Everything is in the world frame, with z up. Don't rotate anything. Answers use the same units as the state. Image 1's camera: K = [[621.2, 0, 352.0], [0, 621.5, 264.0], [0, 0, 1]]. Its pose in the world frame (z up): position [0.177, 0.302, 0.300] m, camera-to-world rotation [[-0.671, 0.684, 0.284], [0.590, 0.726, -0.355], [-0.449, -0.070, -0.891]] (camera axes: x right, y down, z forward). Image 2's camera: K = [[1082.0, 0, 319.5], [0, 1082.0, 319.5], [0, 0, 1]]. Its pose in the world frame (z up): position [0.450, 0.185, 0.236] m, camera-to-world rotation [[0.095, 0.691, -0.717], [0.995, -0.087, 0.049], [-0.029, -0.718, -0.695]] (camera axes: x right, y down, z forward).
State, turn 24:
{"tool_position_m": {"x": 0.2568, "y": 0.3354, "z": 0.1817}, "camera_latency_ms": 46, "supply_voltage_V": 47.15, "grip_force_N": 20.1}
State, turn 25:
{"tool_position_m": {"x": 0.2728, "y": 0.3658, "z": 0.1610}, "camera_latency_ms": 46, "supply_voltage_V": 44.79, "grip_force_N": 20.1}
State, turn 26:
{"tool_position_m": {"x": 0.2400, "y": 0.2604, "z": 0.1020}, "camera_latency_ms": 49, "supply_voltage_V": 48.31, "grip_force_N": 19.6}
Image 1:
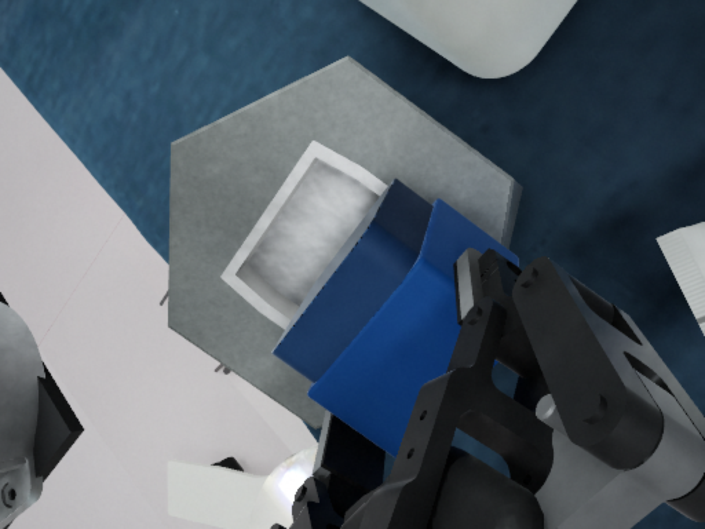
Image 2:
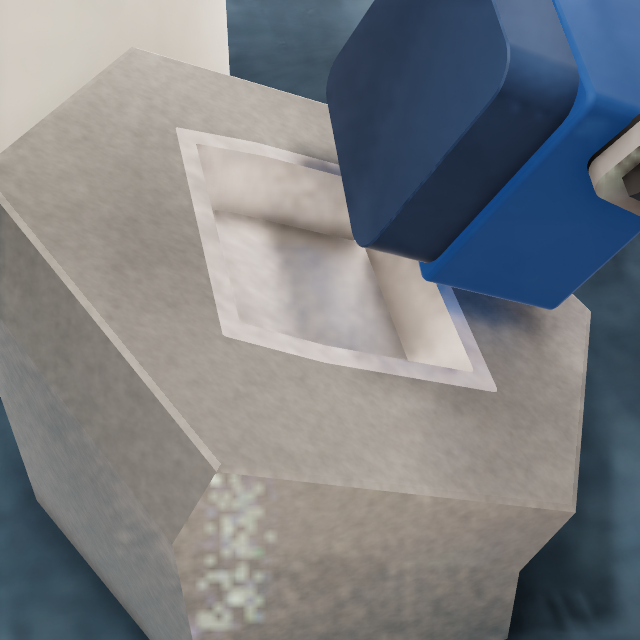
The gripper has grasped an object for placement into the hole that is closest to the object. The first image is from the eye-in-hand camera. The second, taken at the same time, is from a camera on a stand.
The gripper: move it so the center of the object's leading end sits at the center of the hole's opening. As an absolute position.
{"x": 0.2620, "y": 0.2319, "z": 0.1042}
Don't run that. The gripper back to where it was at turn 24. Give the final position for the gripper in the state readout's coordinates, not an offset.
{"x": 0.2568, "y": 0.3354, "z": 0.1817}
